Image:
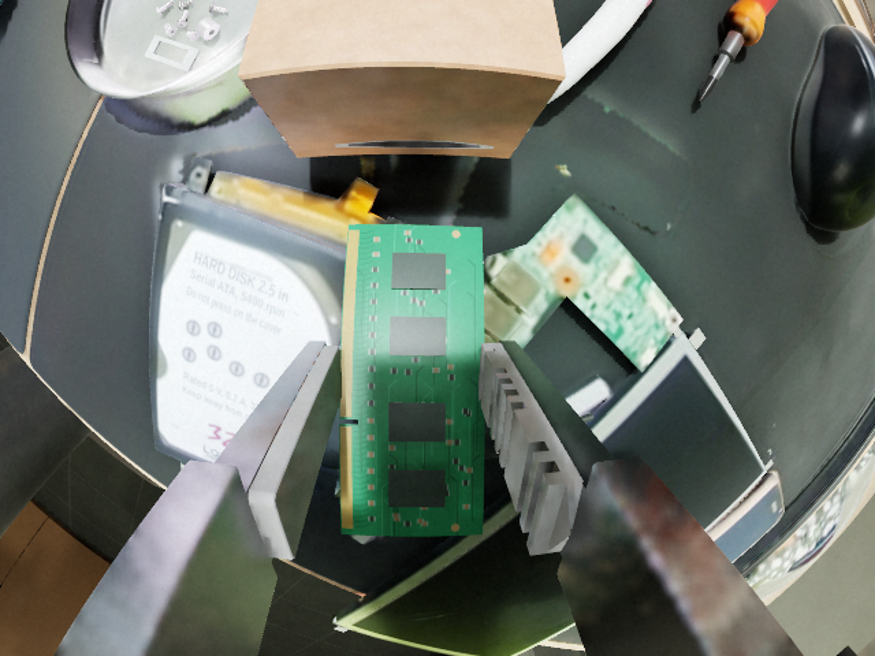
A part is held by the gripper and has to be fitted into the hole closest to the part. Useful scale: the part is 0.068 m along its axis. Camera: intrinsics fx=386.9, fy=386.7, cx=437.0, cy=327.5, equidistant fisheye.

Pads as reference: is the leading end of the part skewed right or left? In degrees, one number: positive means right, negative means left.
+1.0
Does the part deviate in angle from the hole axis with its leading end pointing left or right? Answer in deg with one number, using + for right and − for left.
+1.0
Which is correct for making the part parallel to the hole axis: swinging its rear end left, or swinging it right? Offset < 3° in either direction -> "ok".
ok
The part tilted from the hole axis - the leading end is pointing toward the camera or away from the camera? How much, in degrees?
away, 11.8°
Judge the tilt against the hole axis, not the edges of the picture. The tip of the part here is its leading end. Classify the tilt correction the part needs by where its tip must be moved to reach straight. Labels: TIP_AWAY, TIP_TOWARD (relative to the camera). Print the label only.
TIP_TOWARD
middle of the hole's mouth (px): [414, 144]
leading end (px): [415, 225]
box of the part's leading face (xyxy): [348, 224, 481, 229]
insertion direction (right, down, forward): [0.00, -1.00, -0.05]
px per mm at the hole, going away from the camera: 1.7
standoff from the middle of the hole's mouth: 19.9 mm
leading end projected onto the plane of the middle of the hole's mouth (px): [416, 145]
